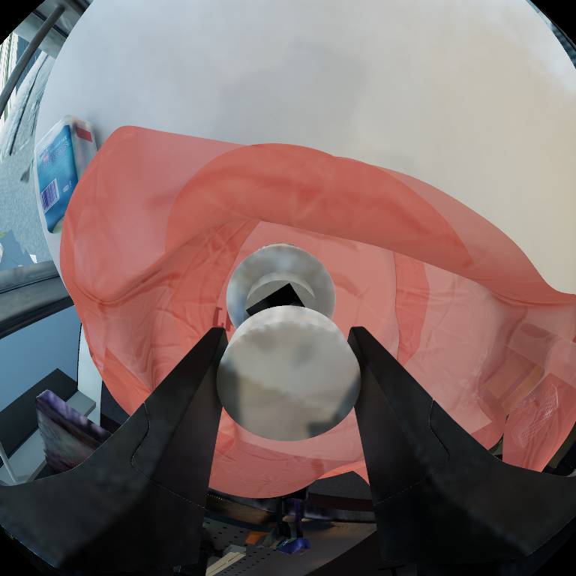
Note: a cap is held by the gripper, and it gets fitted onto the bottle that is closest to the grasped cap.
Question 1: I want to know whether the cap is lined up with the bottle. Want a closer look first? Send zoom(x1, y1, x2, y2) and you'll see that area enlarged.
zoom(140, 200, 380, 440)
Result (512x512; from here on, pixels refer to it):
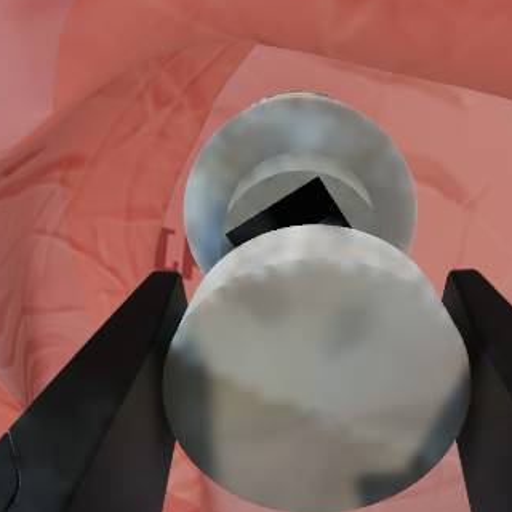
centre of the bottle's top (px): (300, 250)
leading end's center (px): (315, 352)
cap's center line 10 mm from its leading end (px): (317, 388)
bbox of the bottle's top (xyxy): [220, 170, 380, 323]
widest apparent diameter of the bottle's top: 162 px
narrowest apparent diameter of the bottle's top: 151 px
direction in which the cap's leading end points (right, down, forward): [-0.02, -0.20, 0.98]
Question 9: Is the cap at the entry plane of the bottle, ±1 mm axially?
no
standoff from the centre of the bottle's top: 28.1 mm
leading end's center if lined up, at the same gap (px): (301, 311)
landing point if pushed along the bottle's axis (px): (311, 283)
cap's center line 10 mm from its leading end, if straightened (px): (317, 388)
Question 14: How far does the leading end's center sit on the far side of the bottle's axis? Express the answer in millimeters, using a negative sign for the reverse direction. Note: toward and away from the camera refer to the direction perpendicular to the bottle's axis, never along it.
+6.9
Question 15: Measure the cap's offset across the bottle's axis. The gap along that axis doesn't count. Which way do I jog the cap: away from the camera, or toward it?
toward
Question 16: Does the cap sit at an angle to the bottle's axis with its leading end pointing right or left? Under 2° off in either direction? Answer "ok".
ok
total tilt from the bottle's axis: 0°
